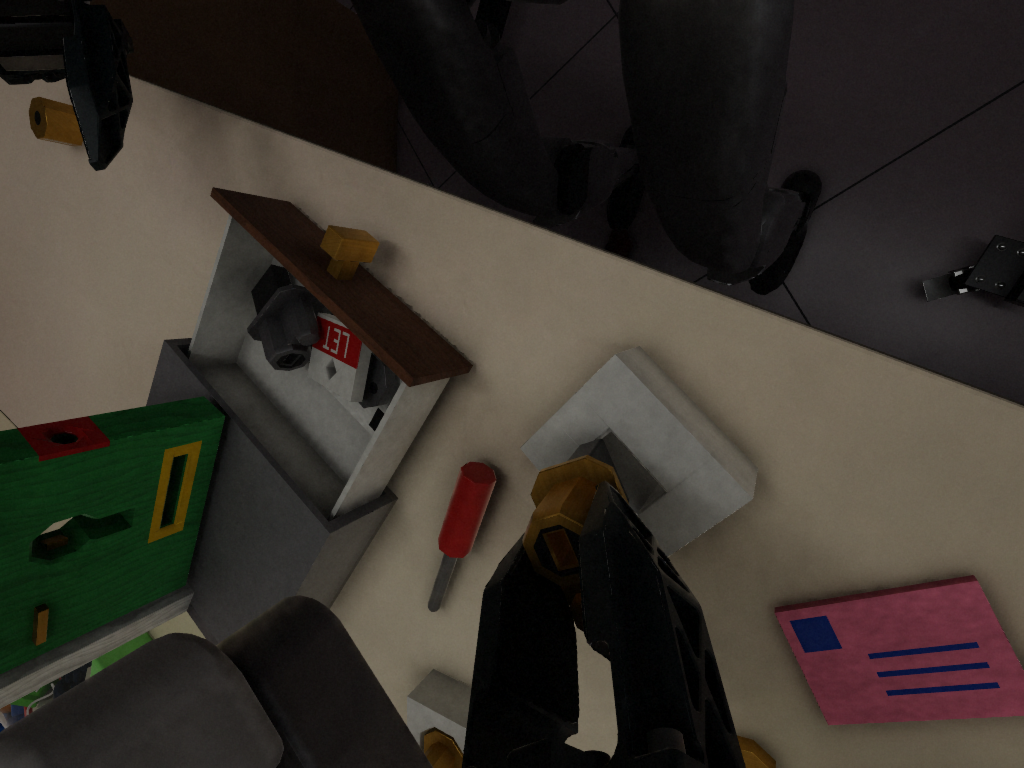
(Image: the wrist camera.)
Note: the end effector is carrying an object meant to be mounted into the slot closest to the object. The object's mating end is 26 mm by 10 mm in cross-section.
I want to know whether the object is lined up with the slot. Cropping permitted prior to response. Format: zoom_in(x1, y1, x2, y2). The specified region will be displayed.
zoom_in(450, 350, 710, 610)
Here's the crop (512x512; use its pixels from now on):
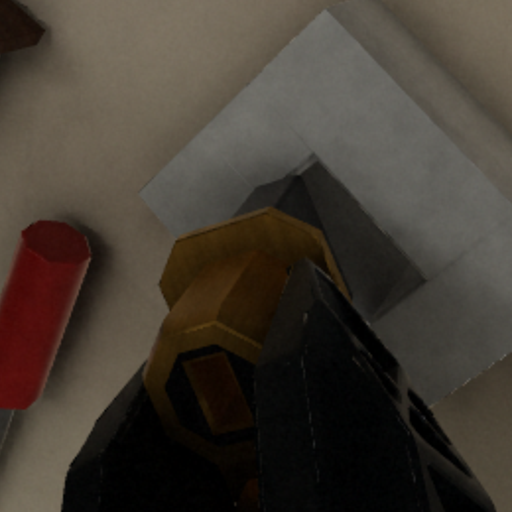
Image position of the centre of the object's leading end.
(304, 242)
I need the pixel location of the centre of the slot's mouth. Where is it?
(341, 238)
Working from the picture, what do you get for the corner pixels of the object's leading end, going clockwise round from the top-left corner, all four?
(252, 186), (301, 170), (356, 298), (306, 312)
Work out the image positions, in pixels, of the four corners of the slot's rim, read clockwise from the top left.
(262, 199), (312, 154), (427, 280), (371, 322)
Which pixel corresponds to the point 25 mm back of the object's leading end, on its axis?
(272, 297)
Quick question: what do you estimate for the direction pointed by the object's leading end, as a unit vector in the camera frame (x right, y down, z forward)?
[0.37, -0.20, 0.91]
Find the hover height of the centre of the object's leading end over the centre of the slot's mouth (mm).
3.2
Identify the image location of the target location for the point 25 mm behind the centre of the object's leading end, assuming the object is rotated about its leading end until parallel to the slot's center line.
(255, 289)
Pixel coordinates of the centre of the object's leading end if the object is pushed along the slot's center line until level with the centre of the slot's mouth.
(309, 237)
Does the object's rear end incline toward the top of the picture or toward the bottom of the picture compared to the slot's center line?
down
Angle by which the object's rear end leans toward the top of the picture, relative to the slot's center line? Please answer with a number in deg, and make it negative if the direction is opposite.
-2.2
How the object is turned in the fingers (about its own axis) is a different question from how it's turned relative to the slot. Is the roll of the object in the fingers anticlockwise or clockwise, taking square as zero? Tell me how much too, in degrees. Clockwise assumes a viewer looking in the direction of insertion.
13.9° clockwise
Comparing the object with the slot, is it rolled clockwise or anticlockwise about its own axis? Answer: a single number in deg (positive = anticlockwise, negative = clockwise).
-22.5
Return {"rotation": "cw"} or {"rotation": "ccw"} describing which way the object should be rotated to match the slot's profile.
{"rotation": "ccw"}
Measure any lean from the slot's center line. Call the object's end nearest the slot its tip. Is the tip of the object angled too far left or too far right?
Too far left
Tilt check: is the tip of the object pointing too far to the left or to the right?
left
